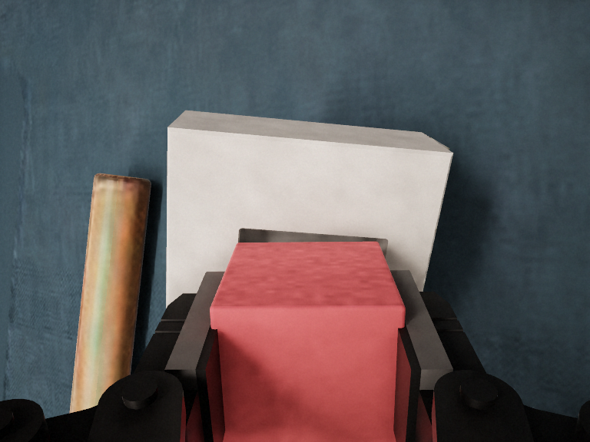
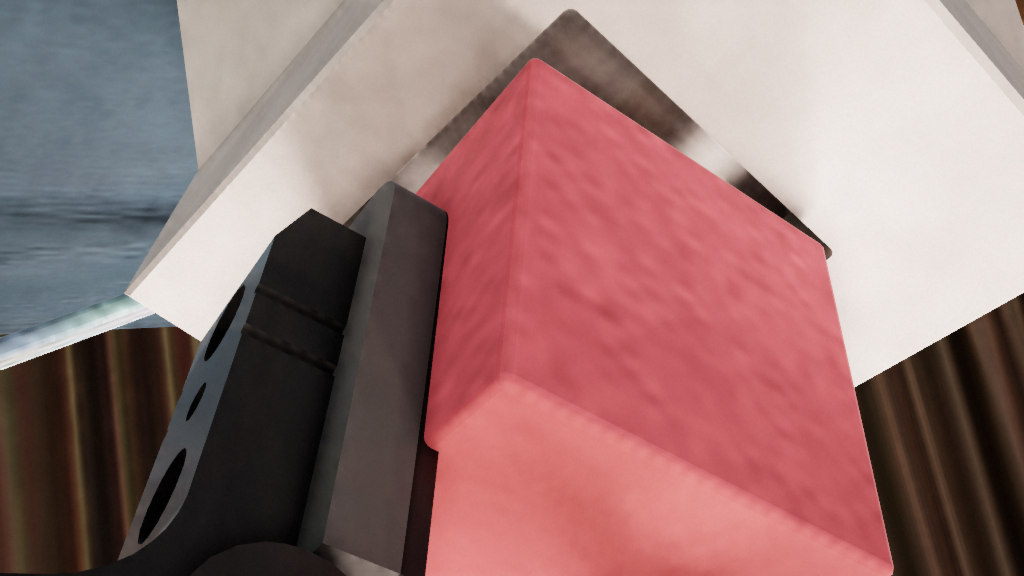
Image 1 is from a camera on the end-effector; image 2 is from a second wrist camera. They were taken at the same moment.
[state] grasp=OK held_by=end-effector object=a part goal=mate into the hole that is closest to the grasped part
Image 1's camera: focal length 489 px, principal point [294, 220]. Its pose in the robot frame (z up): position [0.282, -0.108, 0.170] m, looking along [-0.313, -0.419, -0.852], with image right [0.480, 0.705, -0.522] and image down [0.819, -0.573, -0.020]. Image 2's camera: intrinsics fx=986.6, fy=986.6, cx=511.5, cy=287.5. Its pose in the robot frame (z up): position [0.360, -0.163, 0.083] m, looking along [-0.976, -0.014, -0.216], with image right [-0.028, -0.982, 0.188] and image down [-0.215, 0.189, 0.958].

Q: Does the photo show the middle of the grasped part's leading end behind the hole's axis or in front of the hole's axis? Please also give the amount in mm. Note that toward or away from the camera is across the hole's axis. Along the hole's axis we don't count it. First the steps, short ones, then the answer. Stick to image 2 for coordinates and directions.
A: Image 2: leading end at [571, 263], hole at [572, 249]
Image 1: leading end at [307, 305], hole at [306, 299]
Let g be the gap along the axis, d the offset away from image 2's camera, and s the offset to the right in image 2
s ≈ 0.0 mm
In image 2 it looks 1.4 mm out along the axis: 0.61 g + 0.79 d = 1.4
In image 1 it looks 1.6 mm out along the axis: 0.51 g - 0.76 d + 0.41 s = 1.6
Solving: g = 2.7 mm, d = -0.3 mm
Answer: 0.3 mm in front
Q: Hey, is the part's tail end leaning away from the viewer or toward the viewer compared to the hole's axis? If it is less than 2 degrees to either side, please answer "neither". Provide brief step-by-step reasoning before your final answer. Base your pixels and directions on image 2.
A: Leading end at [571, 263]
30 mm back along its center line: [561, 524]
If it were straight, that would be at [555, 501]
The difference has a component of 23.7 px away from the viewer
At about 7.86 px/mm, that's 23.7 / 7.86 = 3.0 mm
Its tail end leans asin(3.0 / 30) = 6° that way, so its leading end points toward the viewer
Answer: Away
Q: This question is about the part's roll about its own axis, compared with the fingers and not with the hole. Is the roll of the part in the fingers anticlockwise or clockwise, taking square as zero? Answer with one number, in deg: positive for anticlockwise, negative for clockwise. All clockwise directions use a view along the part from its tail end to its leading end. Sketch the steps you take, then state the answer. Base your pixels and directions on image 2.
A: Across its leading end, its midline runs from [424, 179] to [700, 337]
Square in the fingers, that would run from [424, 180] to [701, 336]
So it's rolled about 0°
Answer: 0
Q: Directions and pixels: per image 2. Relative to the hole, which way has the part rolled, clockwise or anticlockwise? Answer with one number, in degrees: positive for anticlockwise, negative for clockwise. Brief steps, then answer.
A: Across its leading end, its midline runs from [424, 179] to [700, 337]
Matched to the hole, that would run from [437, 166] to [687, 346]
So it's rolled about 7° anticlockwise
Answer: 7
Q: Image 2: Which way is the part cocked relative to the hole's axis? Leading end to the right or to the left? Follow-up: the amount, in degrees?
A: 1 degree left
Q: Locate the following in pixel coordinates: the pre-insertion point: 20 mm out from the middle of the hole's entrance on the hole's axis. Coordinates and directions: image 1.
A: [313, 345]
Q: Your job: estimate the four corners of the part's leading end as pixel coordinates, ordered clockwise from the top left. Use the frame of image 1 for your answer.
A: [236, 241], [378, 240], [374, 364], [243, 365]
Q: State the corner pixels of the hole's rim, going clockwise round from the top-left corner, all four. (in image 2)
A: [321, 244], [570, 4], [836, 253], [574, 424]
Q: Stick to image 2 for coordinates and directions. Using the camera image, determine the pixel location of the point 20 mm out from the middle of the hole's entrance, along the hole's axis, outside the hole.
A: [563, 387]
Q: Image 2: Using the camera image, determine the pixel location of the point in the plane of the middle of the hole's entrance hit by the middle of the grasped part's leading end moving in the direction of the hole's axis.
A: [572, 247]
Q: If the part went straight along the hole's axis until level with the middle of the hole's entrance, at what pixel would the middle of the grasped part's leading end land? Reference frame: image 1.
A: [307, 300]
